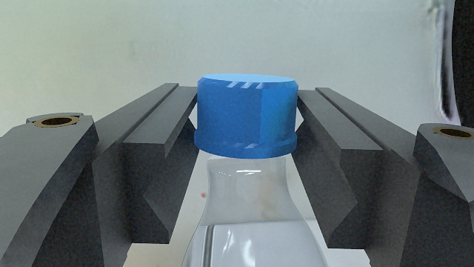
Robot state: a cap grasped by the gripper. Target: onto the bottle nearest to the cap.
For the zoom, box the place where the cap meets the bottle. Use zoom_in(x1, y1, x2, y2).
zoom_in(190, 40, 350, 200)
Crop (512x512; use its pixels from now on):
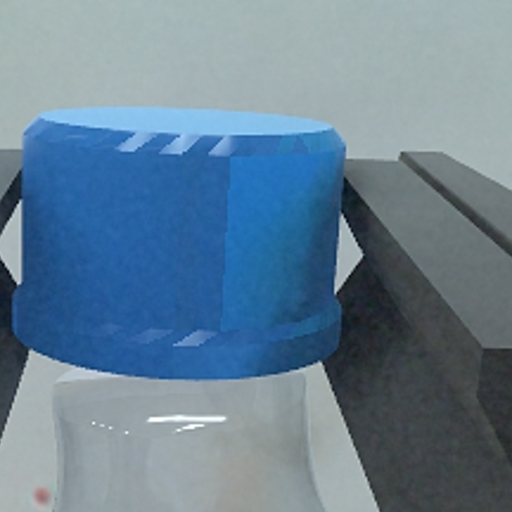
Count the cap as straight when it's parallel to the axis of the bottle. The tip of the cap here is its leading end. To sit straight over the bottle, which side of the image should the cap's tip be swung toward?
Right
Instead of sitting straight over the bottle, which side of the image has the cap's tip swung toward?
Left
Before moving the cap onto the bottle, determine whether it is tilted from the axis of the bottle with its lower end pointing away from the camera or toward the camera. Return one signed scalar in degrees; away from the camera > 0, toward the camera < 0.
1
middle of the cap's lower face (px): (175,327)
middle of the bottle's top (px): (177,380)
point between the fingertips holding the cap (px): (177,251)
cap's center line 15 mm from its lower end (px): (181,180)
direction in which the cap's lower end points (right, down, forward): [-0.03, 0.97, 0.26]
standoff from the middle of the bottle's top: 5.5 mm
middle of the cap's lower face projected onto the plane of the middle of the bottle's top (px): (179,379)
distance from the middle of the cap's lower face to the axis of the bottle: 0.5 mm
